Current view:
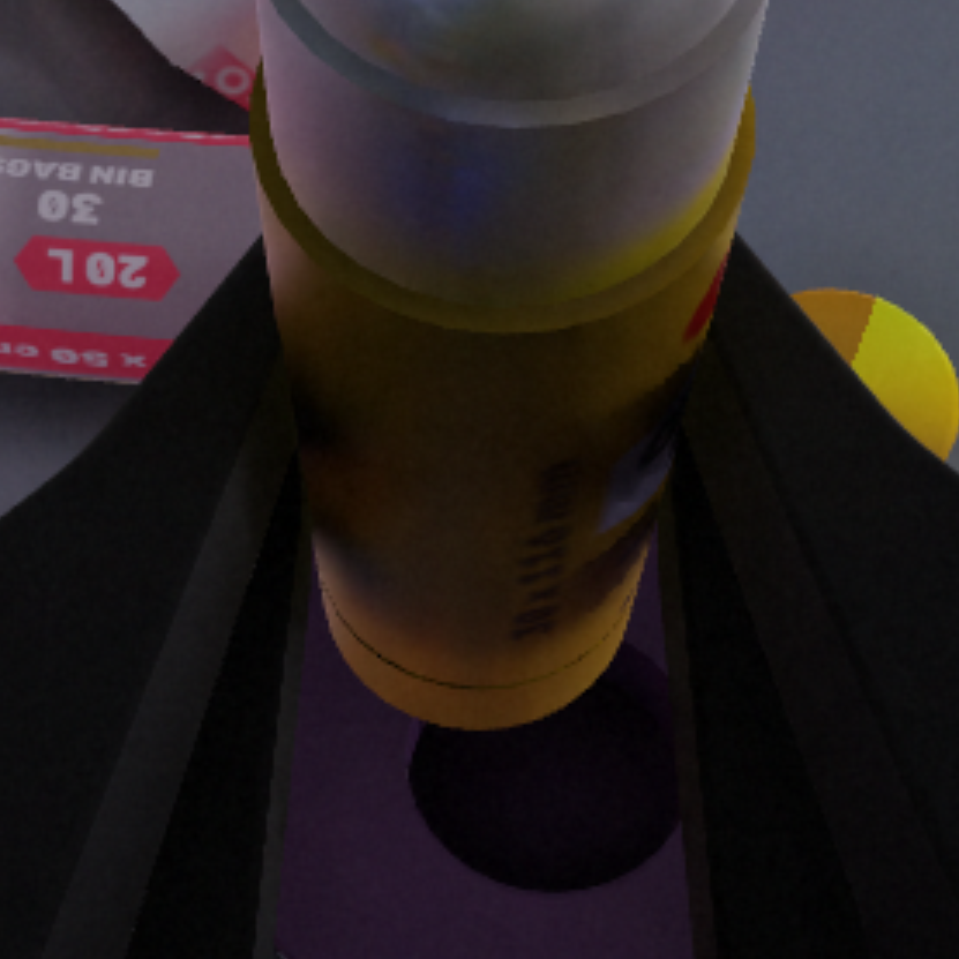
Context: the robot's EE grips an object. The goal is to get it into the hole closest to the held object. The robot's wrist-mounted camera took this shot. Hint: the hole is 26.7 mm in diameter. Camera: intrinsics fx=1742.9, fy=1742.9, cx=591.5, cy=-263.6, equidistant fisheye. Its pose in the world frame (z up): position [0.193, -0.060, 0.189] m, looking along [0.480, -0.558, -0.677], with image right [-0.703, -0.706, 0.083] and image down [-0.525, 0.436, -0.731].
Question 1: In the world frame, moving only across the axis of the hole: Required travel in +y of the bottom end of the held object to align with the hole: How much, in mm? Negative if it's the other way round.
0

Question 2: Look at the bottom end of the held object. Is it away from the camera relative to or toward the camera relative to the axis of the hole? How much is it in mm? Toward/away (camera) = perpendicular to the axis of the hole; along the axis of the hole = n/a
Away, 7 mm

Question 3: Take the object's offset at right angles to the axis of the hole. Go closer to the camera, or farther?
Closer.

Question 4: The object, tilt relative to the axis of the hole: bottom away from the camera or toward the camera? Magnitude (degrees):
Toward, 1°

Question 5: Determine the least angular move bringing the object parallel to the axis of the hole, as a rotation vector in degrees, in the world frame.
[0, -1, 0]

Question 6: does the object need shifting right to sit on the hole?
yes

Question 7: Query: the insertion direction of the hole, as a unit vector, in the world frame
[0.00, 0.00, -1.00]

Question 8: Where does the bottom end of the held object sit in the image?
(477, 587)

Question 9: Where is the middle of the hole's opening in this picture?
(552, 754)

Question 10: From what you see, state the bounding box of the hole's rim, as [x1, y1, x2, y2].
[407, 622, 696, 891]

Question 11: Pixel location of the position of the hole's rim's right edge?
(698, 774)

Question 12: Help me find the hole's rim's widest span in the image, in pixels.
290 px

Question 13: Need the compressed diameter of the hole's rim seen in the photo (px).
269 px

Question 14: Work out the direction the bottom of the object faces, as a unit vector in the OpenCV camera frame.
[-0.07, 0.74, 0.67]

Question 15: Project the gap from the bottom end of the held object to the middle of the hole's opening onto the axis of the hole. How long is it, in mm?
Can't tell exactly when looking along the axis: roughly 16 to 33 mm. A side view would settle it.

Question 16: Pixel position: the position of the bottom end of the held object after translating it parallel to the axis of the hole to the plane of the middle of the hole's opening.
(470, 671)

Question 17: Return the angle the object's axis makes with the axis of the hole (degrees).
1°
